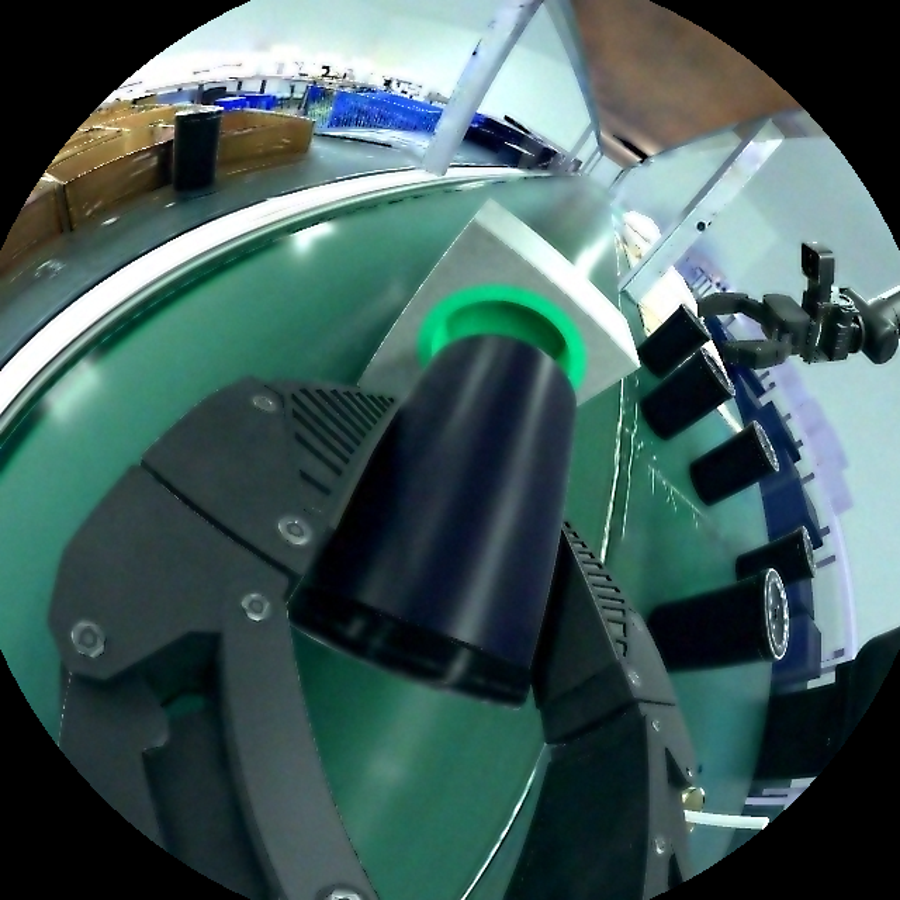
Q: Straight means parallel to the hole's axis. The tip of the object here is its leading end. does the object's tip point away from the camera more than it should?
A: yes

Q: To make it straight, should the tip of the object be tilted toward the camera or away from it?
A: The tip should be tilted 3° toward the camera.

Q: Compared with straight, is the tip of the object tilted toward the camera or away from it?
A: The tip is tilted 3° away from the camera.

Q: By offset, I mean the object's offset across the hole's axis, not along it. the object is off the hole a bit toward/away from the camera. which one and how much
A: toward, 4.2 mm

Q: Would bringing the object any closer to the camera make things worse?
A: Yes

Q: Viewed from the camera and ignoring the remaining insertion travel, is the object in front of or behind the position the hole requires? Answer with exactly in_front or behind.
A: in_front

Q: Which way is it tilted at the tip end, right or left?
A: right

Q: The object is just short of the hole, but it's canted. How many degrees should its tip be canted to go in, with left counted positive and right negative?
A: +6°

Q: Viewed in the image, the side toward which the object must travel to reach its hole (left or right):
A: Left
